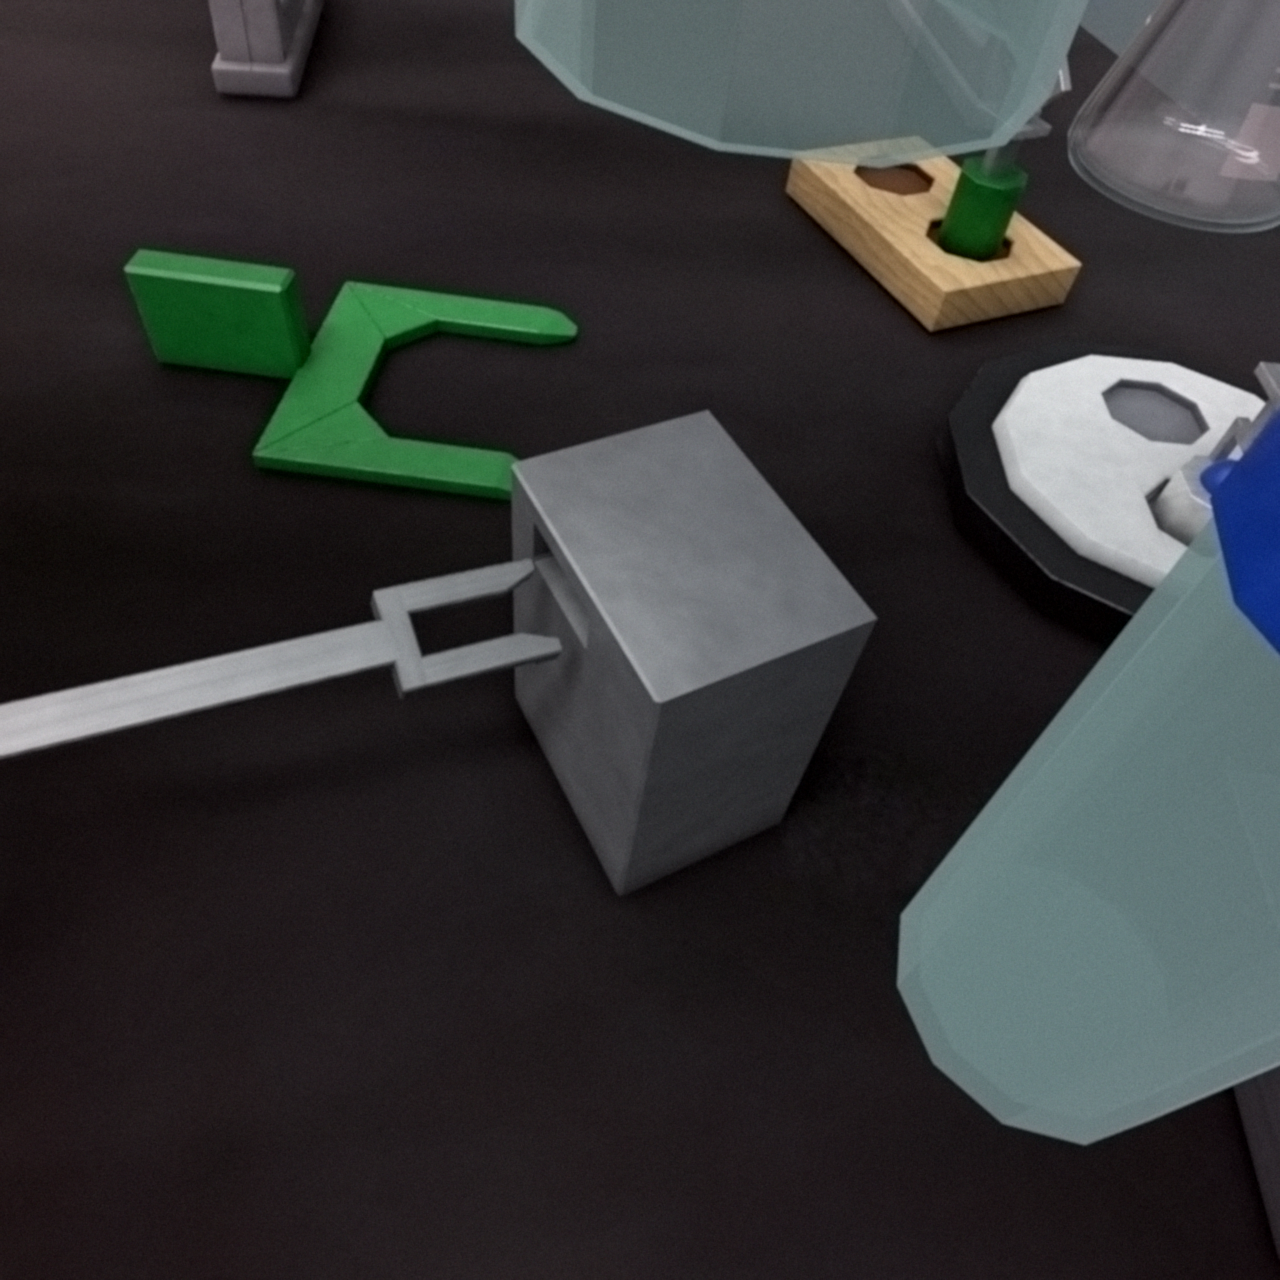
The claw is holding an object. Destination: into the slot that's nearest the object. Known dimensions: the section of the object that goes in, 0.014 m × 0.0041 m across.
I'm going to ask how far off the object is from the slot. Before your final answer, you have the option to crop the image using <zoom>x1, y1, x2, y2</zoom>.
<zoom>160, 370, 700, 910</zoom>
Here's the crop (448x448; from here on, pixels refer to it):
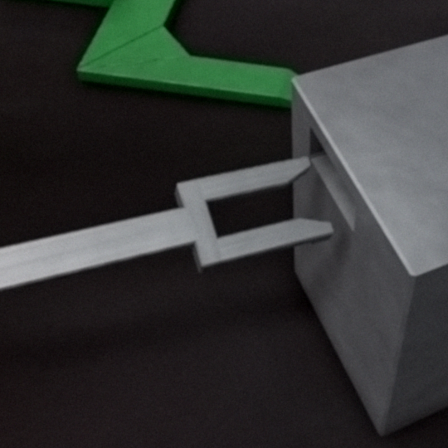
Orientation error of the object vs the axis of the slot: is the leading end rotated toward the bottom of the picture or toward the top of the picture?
down
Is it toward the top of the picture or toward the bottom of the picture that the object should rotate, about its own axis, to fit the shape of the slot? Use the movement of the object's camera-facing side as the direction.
up
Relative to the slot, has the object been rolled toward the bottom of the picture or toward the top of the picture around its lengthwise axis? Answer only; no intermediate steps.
down
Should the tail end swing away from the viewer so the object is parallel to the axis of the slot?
yes
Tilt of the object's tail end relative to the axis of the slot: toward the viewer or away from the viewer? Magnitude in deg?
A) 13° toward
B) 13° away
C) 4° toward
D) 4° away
C
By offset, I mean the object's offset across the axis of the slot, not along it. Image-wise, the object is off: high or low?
Low
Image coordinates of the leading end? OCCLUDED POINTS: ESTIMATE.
(319, 197)
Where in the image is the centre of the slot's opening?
(331, 178)
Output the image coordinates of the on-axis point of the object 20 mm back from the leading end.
(200, 225)
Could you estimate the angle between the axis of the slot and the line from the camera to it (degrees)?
73
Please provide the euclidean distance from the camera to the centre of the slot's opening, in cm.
13.1 cm
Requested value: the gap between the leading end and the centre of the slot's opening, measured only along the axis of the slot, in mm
3
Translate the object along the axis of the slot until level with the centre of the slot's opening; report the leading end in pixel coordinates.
(336, 191)
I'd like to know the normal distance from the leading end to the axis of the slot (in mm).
2
